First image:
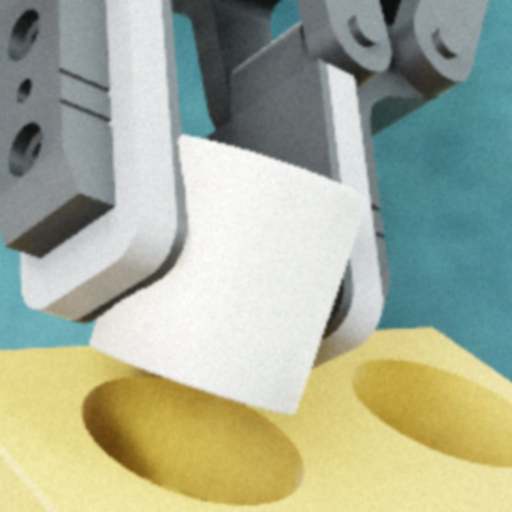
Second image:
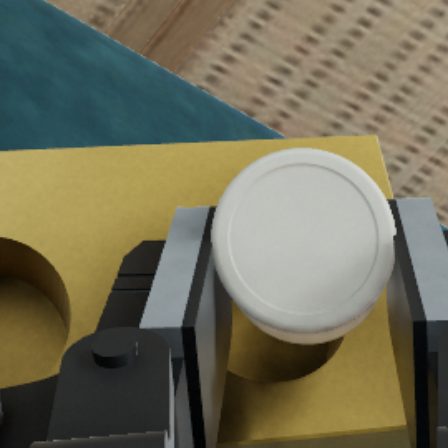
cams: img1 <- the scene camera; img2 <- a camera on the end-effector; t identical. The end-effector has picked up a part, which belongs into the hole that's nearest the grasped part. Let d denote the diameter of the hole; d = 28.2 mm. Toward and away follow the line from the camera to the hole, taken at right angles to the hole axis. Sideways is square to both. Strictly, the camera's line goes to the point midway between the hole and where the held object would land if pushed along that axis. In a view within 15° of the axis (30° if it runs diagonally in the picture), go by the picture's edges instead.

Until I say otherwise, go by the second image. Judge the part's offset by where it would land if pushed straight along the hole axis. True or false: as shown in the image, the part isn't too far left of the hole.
True
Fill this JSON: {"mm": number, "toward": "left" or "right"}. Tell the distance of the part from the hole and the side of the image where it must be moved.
{"mm": 3.3, "toward": "left"}
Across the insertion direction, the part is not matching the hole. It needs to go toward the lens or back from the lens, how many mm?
Toward the lens, 3.9 mm.
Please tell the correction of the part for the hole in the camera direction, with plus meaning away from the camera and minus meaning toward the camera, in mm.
-3.9 mm
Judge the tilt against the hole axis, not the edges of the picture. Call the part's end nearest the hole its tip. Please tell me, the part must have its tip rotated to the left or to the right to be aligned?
To the left.
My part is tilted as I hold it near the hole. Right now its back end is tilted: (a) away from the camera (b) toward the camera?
b
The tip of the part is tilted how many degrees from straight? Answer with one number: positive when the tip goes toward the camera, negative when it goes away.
-22°
